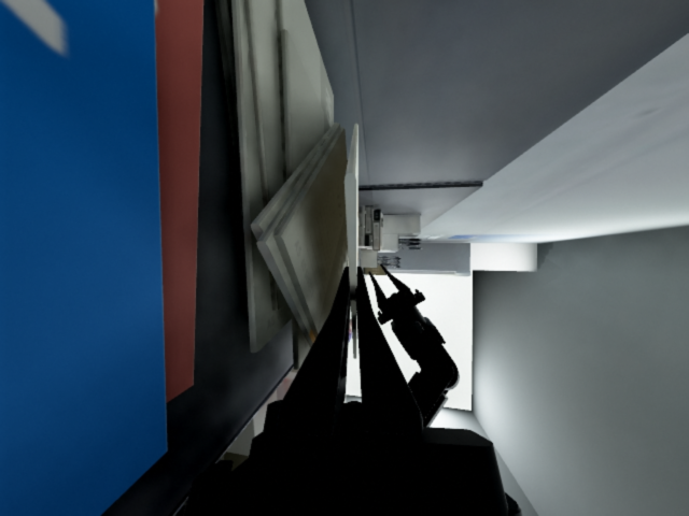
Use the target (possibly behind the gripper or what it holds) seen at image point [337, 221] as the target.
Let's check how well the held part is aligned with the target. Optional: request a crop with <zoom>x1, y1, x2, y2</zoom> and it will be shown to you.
<zoom>60, 30, 430, 400</zoom>
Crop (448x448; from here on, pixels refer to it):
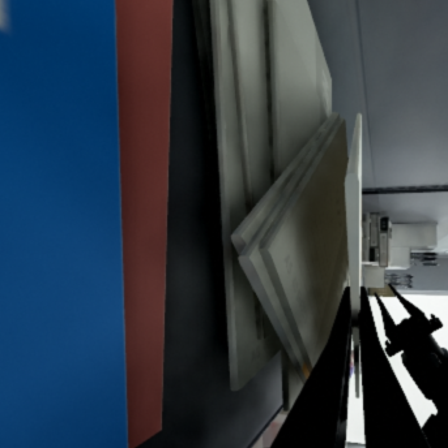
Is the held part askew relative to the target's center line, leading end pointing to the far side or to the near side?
near side
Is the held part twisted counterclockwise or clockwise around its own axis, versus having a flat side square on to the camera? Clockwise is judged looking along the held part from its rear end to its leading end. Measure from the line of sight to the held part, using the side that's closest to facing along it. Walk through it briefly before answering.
Across its leading end, its midline runs from (353, 128) to (357, 294)
Square to the camera, that would run from (355, 133) to (357, 312)
So it's rolled about 27° counterclockwise
Final answer: counterclockwise
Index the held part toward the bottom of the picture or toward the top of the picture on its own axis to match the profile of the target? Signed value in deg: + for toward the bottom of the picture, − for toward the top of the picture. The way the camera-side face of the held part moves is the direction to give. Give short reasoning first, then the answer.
Across its leading end, its midline runs from (353, 128) to (357, 294)
Matched to the target, that would run from (353, 130) to (358, 289)
So it's rolled about 5° toward the top of the picture
Final answer: 5
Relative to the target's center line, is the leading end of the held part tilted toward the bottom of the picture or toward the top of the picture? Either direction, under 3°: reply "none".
none
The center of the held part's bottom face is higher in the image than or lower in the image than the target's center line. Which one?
higher
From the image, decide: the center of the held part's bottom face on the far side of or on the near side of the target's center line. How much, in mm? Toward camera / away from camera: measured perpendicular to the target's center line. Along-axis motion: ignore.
Unclear from this view: somewhere between 5.0 mm to the near side and 17.0 mm to the far side. A closer look or another angle would help.
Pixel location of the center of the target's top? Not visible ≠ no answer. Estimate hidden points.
(336, 232)
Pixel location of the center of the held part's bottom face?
(356, 229)
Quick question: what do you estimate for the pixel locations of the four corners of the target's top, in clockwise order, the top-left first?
(345, 117), (354, 227), (323, 393), (268, 249)
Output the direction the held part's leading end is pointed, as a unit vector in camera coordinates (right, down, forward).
[-1.00, 0.01, 0.08]
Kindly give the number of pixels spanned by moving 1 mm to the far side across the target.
0.3
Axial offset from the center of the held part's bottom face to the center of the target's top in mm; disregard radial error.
15.1 mm
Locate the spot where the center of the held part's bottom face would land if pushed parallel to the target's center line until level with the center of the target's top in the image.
(337, 229)
